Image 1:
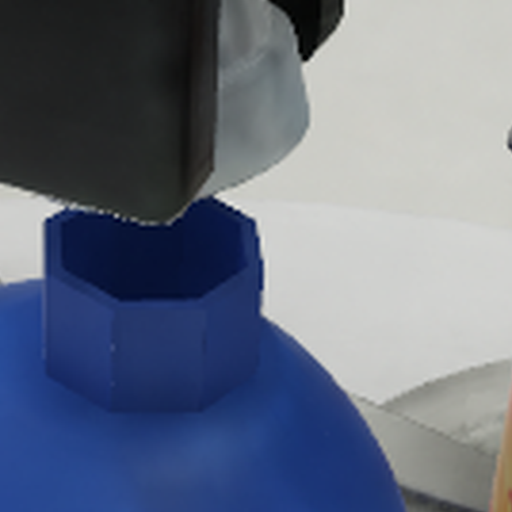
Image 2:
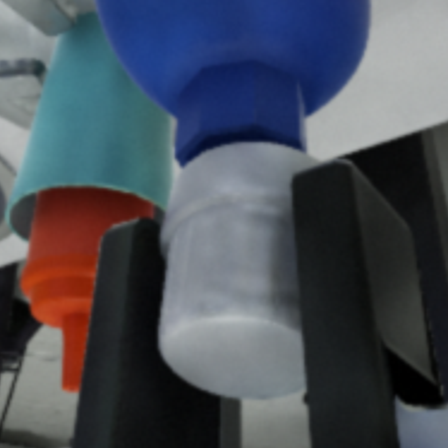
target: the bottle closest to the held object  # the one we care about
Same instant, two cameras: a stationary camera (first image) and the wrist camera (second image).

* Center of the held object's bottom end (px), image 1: [168, 146]
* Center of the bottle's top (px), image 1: [154, 244]
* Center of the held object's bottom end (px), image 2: [259, 207]
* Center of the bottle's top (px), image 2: [242, 163]
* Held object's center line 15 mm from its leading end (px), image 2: [247, 297]
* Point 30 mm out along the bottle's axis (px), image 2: [244, 372]
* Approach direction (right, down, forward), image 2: [0.01, -0.86, 0.52]
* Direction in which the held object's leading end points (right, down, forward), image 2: [0.14, -0.68, 0.72]
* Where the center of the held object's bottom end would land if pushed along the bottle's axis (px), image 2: [258, 156]
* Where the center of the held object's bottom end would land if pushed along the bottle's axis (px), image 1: [164, 226]

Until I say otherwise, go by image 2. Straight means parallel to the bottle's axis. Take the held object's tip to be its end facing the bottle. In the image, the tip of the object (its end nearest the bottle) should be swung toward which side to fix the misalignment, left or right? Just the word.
left

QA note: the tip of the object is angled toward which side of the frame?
Right

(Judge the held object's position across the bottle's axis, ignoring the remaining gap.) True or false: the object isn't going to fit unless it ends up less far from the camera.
False

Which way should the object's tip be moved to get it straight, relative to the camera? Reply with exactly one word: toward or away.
toward

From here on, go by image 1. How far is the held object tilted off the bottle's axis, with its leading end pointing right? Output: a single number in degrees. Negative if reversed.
15

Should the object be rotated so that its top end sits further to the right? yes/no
yes
